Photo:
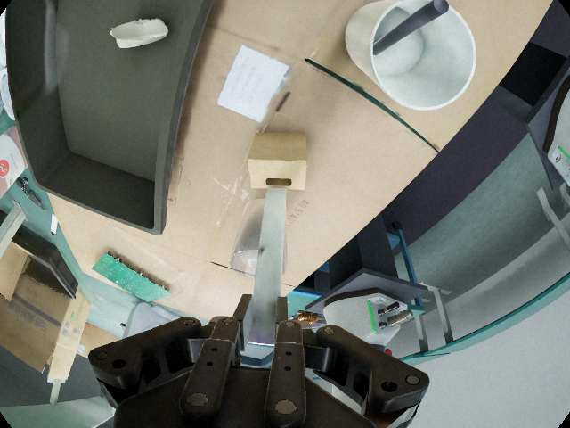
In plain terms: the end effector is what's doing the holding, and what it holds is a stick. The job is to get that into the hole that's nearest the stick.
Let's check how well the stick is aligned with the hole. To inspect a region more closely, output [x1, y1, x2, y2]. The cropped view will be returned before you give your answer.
[230, 150, 330, 250]
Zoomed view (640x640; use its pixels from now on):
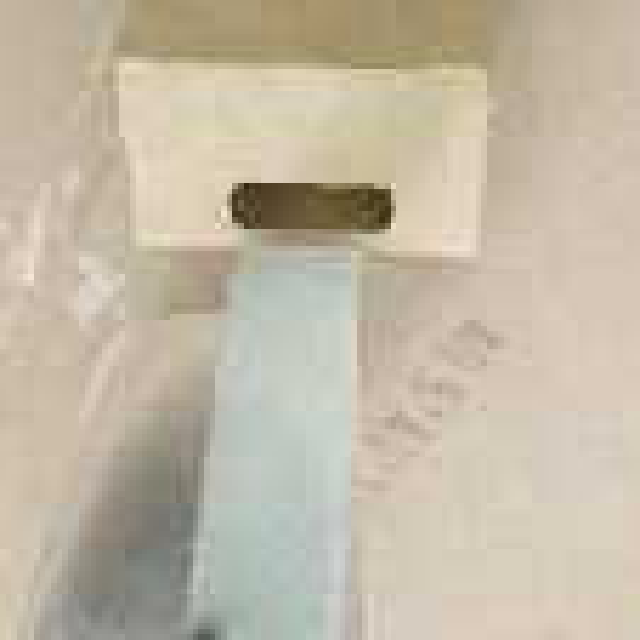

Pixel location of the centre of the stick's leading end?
(296, 253)

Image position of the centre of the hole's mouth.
(311, 207)

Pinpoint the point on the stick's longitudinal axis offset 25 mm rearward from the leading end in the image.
(284, 366)

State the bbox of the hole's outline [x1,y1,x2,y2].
[228, 181, 394, 232]

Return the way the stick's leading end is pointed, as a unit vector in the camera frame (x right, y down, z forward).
[0.05, -0.74, 0.68]

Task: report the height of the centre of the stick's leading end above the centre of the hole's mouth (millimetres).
1.5

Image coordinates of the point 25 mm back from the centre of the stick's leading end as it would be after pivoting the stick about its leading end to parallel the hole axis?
(284, 363)

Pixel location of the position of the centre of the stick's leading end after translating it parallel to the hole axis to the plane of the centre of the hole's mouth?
(297, 247)

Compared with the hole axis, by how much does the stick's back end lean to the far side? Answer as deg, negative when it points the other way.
+1.3

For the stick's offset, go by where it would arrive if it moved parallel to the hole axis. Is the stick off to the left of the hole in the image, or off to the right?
It's off to the left.

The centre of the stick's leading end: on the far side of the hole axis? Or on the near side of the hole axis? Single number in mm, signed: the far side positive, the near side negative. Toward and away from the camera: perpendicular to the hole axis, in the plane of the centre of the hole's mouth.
+8.5

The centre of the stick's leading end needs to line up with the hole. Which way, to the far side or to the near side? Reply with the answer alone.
Near side

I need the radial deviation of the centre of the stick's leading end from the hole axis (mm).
8.6
